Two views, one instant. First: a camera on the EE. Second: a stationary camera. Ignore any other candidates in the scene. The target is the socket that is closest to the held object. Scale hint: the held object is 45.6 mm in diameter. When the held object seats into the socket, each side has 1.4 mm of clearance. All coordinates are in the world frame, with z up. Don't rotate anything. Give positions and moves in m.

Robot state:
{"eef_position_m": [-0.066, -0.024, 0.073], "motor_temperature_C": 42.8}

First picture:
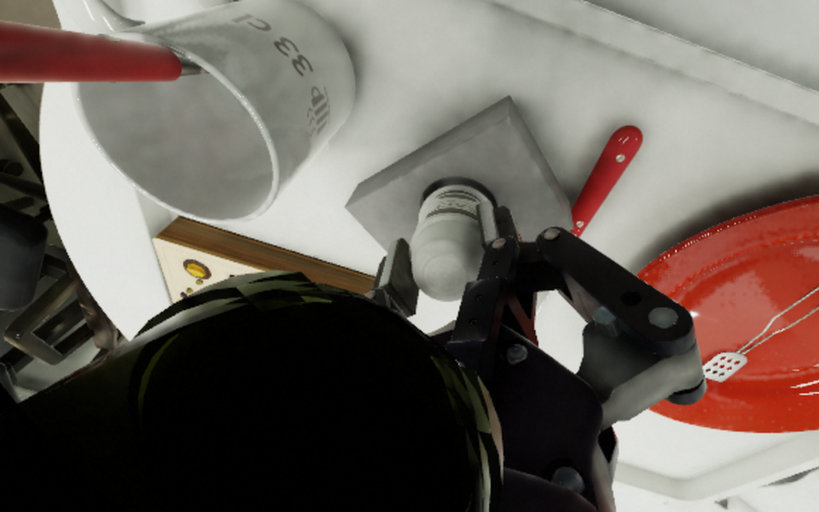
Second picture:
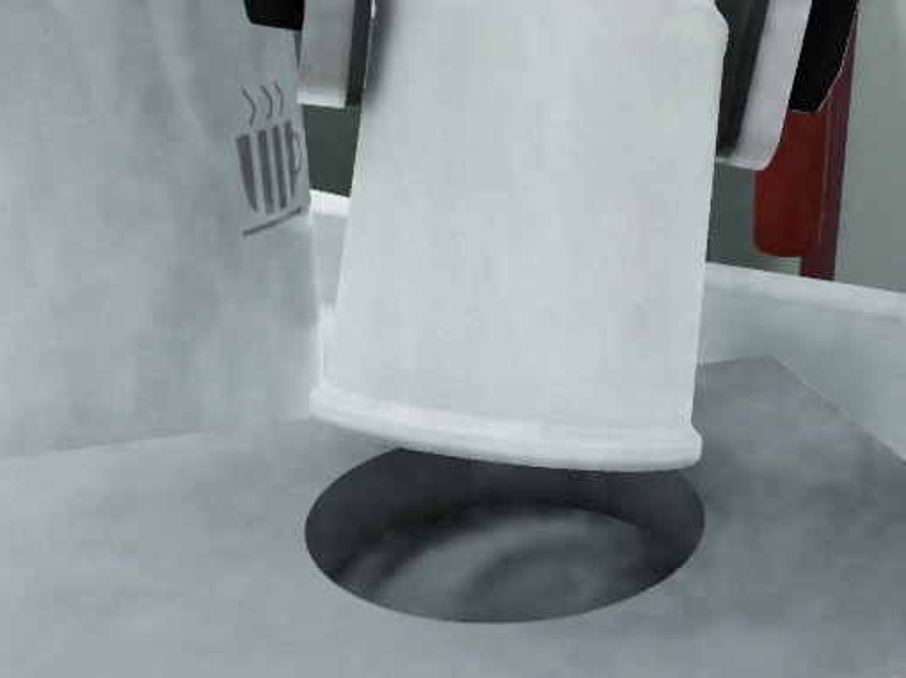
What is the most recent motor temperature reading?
42.8 C
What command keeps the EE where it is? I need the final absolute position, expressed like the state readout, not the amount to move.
[-0.066, -0.024, 0.073]
